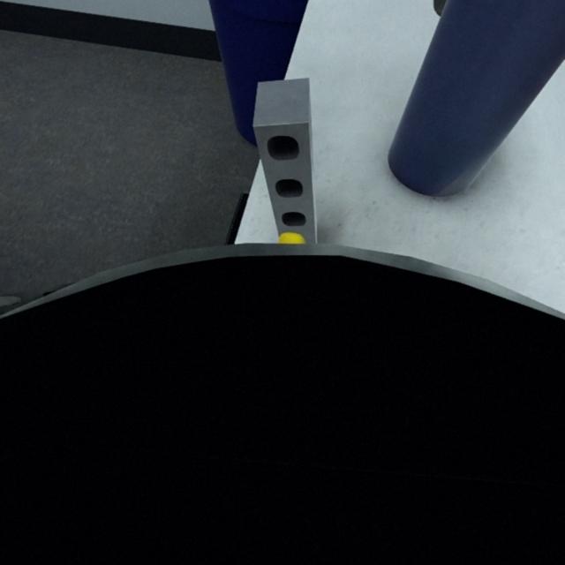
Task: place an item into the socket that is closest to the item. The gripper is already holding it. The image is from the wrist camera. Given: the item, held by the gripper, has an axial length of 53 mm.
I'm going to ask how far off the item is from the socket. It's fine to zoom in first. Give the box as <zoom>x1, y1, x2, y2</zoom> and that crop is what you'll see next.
<zoom>240, 150, 350, 260</zoom>
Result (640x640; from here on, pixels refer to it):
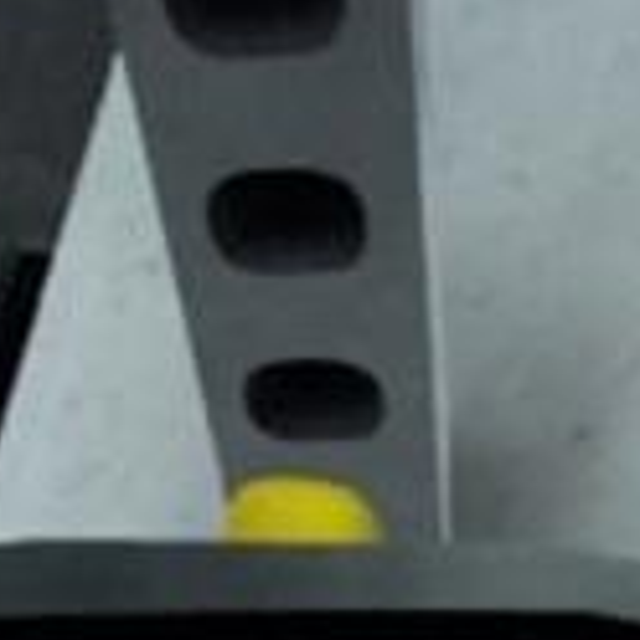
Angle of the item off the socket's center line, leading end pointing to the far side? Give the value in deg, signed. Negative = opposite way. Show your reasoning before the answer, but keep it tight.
Leading end at (308, 503)
10 mm back along its center line: (297, 608)
If it were straight, that would be at (304, 605)
The difference has a component of 4.0 px to the far side
At about 6.28 px/mm, that's 4.0 / 6.28 = 0.6 mm
Its rear end leans asin(0.6 / 10) = 3° that way, so its leading end points to the near side
Final answer: -3
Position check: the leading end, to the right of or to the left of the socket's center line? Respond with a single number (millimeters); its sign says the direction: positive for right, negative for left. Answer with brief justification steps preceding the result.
Leading end at (308, 503), socket at (286, 225)
Gap along the axis ≈ 32.0 mm
Pushed straight in, it lands at (319, 210)
Its miss has a component of 32.0 px right
Scale that way ≈ 10.96 px/mm
Offset = 32.0 / 10.96 = 2.9 mm
Final answer: 2.9
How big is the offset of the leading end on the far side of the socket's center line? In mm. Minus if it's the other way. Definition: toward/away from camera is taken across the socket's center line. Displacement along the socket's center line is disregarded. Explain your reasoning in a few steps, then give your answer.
Leading end at (308, 503), socket at (286, 225)
Gap along the axis ≈ 32.0 mm
Pushed straight in, it lands at (319, 210)
Its miss has a component of 16.5 px to the near side
Scale that way ≈ 7.53 px/mm
Offset = 16.5 / 7.53 = 2.2 mm
Final answer: -2.2
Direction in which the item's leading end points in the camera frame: [0.10, -0.92, 0.38]
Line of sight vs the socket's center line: 48°
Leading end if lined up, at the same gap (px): (272, 516)
